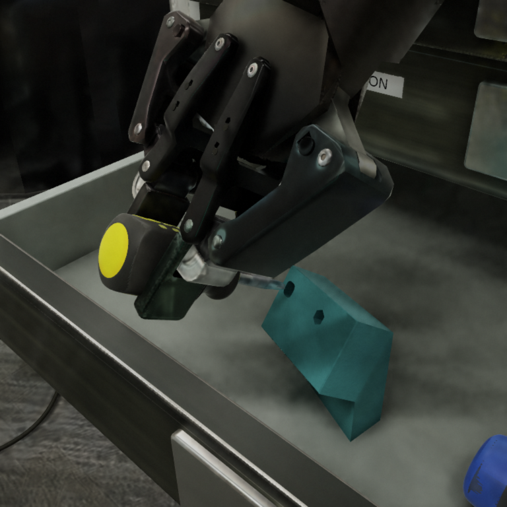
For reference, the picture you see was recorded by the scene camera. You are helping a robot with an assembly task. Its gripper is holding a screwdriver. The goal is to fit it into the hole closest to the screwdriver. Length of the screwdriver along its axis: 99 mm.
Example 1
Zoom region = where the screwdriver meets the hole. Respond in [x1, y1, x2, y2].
[210, 230, 310, 330]
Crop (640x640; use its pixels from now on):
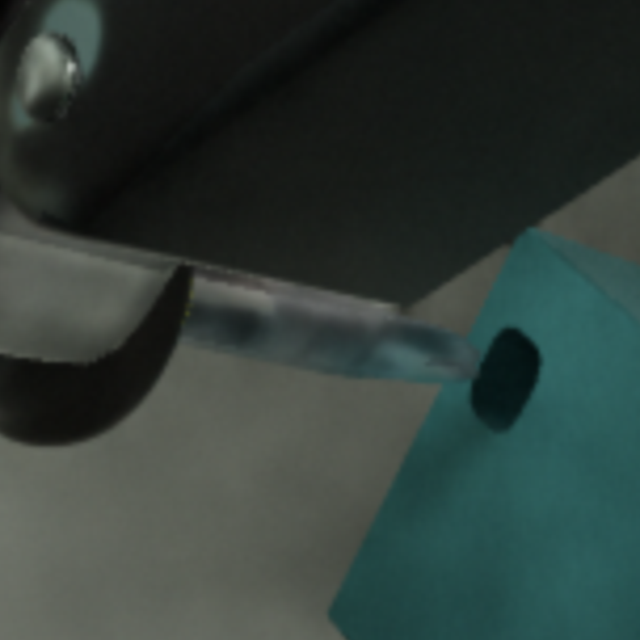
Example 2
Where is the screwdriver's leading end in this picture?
x=470, y=364
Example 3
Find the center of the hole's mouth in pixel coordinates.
x=505, y=379
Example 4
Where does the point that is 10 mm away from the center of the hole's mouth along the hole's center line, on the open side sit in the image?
x=403, y=345
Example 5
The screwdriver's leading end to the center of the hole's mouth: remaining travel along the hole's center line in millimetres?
3 mm
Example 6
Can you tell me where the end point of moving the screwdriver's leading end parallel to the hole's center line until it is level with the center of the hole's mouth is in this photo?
x=501, y=374
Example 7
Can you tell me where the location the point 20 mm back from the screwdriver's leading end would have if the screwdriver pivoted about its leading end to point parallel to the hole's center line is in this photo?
x=262, y=295
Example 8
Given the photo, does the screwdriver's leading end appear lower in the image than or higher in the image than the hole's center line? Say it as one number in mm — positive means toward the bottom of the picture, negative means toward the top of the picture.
0
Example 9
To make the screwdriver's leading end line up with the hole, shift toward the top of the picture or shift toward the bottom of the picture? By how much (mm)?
0 mm
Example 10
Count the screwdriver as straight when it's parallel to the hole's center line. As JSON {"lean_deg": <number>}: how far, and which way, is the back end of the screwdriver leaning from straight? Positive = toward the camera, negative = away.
{"lean_deg": 11}
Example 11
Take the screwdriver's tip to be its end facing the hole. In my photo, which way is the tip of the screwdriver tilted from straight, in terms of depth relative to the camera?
Away from the camera
